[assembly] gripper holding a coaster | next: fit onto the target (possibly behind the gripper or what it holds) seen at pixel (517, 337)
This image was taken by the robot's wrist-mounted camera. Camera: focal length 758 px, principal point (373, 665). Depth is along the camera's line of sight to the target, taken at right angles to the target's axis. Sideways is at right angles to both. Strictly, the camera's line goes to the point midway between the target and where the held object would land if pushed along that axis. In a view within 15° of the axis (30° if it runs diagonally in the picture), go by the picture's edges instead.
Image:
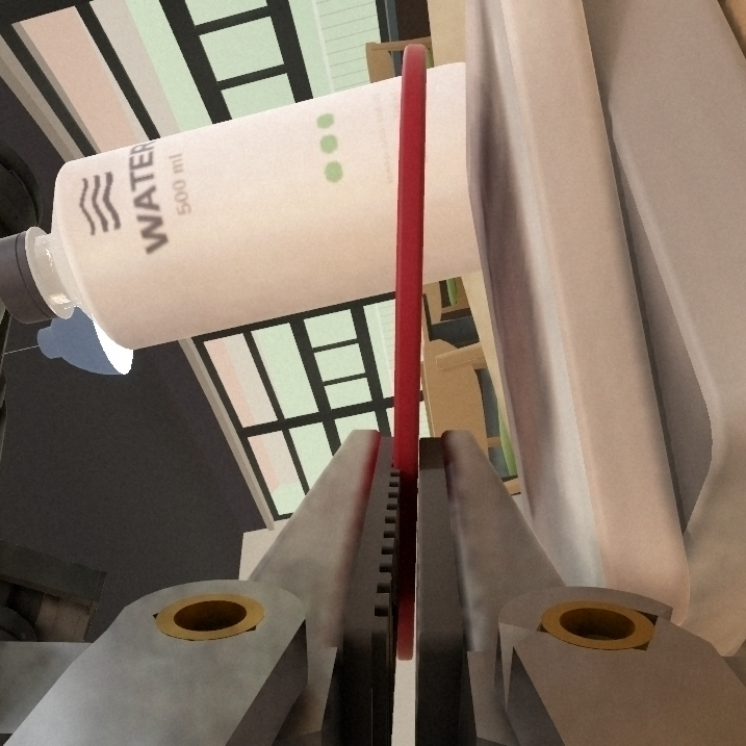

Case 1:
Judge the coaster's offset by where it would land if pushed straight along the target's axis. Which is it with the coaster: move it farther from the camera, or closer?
Move it closer to the camera, 20 mm.

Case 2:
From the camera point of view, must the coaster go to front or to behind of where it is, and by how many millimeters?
To front, 20 mm

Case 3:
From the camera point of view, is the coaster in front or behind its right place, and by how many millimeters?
Behind, 20 mm

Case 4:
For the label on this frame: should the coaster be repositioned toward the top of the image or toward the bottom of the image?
Top

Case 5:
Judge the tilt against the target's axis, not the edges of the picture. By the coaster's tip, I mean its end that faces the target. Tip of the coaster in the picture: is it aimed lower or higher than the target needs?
lower
